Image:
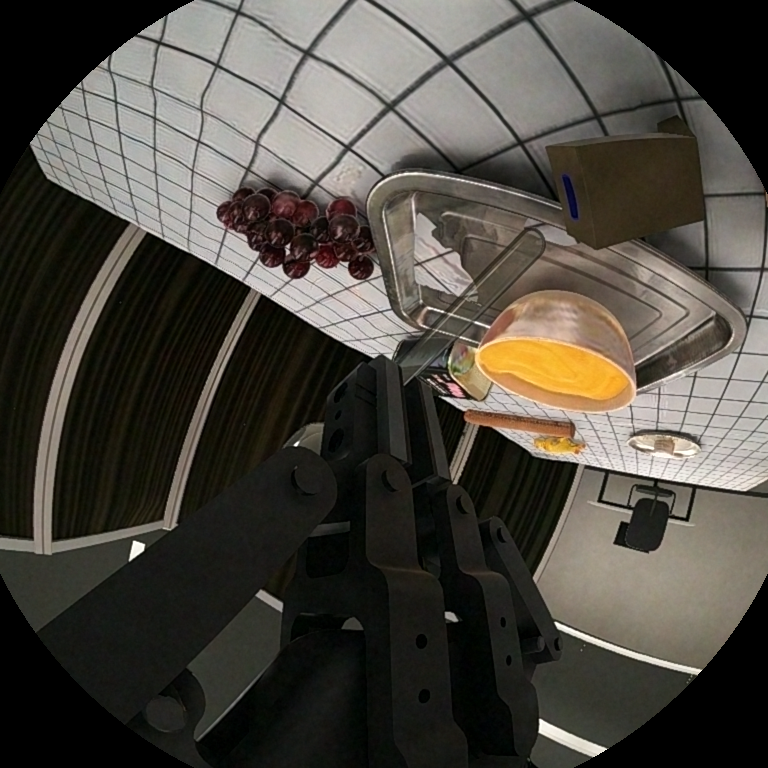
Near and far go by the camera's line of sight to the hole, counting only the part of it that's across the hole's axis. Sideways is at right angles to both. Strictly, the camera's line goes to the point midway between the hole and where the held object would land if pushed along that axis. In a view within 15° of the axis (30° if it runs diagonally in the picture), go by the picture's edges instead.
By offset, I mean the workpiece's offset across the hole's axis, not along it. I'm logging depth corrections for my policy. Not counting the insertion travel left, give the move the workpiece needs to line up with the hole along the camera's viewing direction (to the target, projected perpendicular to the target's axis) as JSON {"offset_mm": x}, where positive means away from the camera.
{"offset_mm": -1.9}

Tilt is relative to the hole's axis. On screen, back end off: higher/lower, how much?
Lower, 24.5°

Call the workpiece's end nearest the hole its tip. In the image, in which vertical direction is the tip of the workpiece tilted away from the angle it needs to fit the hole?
Up

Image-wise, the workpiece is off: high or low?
Low
